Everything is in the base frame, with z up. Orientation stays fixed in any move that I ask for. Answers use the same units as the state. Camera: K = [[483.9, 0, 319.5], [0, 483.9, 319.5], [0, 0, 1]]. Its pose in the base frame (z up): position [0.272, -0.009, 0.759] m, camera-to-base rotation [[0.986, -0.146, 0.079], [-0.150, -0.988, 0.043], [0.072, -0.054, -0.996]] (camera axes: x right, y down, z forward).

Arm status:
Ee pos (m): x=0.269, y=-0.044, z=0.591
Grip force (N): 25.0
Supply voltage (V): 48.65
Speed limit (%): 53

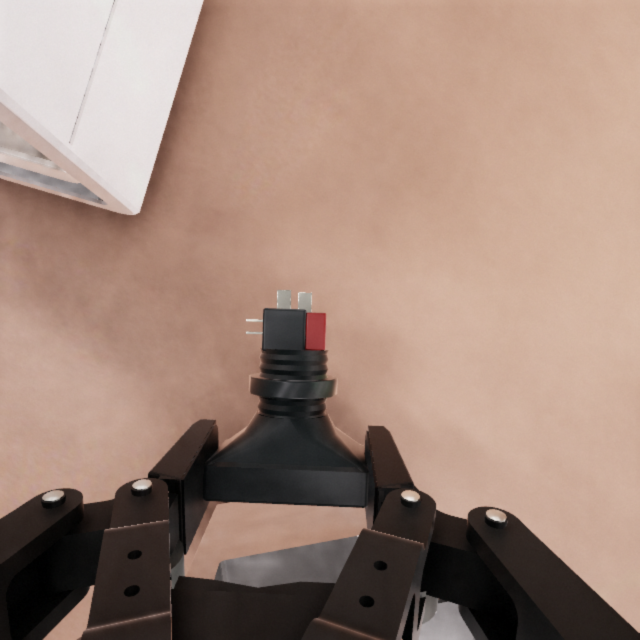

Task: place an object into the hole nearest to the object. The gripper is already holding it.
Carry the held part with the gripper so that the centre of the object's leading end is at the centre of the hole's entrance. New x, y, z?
x=0.268, y=-0.066, z=0.603
